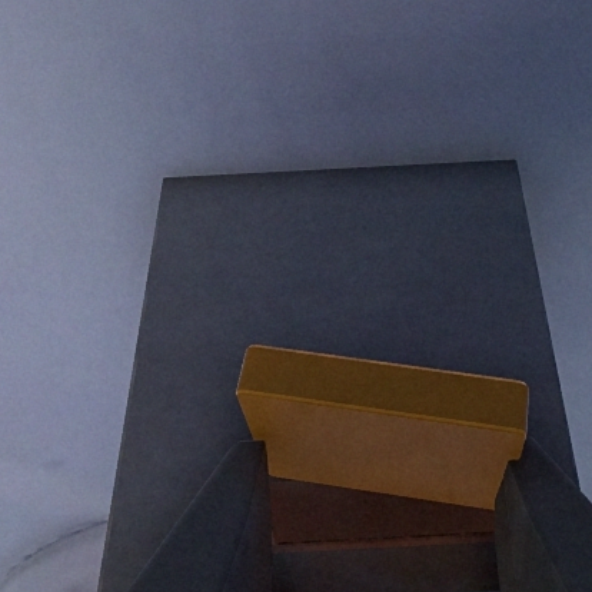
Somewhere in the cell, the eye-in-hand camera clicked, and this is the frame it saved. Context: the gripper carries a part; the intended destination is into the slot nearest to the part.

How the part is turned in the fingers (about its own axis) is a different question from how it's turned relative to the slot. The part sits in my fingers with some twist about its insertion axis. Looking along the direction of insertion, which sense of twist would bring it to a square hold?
Counterclockwise
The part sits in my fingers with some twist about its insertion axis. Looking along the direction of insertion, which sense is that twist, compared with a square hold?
Clockwise
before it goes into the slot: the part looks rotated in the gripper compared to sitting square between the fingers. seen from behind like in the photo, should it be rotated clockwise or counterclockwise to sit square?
counterclockwise
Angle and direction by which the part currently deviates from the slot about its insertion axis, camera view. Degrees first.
11° clockwise
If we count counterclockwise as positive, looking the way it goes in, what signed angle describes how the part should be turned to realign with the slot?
11°
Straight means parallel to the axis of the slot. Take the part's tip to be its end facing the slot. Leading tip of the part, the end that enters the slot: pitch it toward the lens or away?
Toward the lens
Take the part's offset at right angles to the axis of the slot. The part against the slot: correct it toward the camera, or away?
toward the camera
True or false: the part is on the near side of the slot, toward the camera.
False
